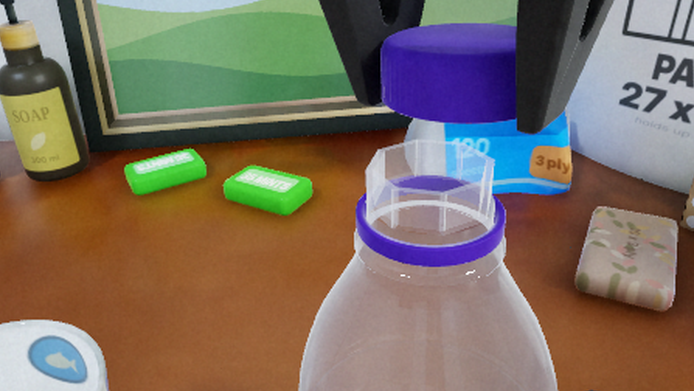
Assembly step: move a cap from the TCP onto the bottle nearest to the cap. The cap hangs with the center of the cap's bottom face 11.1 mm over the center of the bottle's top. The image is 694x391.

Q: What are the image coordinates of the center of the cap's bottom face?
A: (460, 97)
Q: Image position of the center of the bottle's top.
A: (430, 164)
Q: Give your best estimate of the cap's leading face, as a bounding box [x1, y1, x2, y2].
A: [381, 77, 543, 124]
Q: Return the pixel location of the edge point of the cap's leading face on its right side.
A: (543, 99)
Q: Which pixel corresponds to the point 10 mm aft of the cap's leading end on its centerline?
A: (463, 44)
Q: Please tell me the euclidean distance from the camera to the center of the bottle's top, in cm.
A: 11.2 cm
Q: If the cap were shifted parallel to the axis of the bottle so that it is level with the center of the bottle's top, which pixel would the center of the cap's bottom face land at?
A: (456, 150)
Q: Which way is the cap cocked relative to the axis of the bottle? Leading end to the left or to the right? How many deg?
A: Left, 1°
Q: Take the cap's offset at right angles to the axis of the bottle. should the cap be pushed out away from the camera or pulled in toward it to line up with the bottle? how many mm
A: pulled in toward the camera, 6.5 mm
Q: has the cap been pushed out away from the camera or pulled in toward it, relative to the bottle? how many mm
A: pushed out away from the camera, 6.5 mm
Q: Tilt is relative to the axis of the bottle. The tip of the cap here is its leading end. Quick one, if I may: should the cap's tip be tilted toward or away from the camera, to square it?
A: Away
